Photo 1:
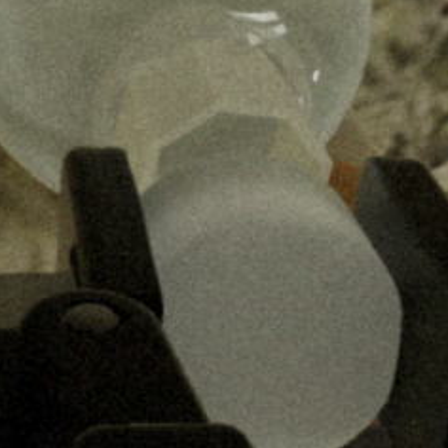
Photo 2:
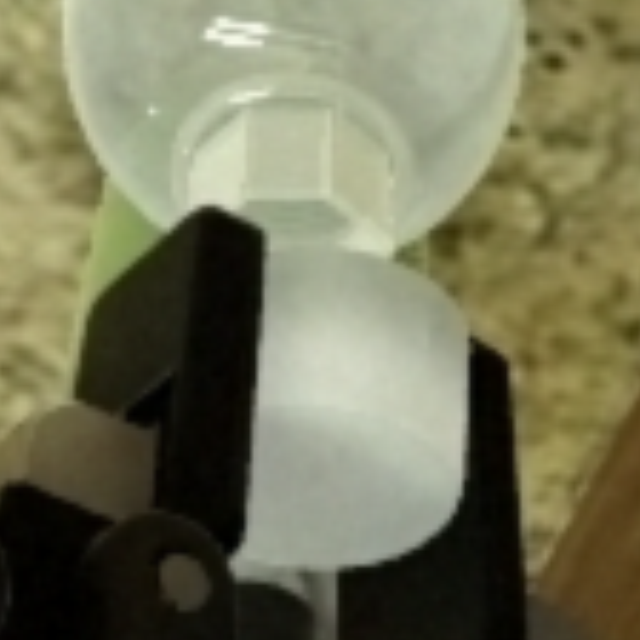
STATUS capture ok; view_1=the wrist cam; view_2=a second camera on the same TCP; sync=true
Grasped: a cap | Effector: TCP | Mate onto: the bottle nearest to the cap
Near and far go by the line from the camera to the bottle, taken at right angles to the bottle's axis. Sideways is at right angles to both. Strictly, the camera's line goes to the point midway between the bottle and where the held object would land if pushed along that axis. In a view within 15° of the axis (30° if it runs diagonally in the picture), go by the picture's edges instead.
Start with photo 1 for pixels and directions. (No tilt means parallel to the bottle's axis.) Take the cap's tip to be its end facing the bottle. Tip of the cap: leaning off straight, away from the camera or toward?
Away
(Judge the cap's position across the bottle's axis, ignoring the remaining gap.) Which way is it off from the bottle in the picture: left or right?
Left
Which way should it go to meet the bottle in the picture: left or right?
Right
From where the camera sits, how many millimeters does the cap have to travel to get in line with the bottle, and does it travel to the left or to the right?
4 mm, to the right
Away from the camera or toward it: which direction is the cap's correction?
Toward the camera.
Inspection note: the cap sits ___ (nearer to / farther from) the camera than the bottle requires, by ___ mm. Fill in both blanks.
Farther from, 2 mm
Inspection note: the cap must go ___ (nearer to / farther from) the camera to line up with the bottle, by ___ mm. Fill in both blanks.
Nearer to, 2 mm
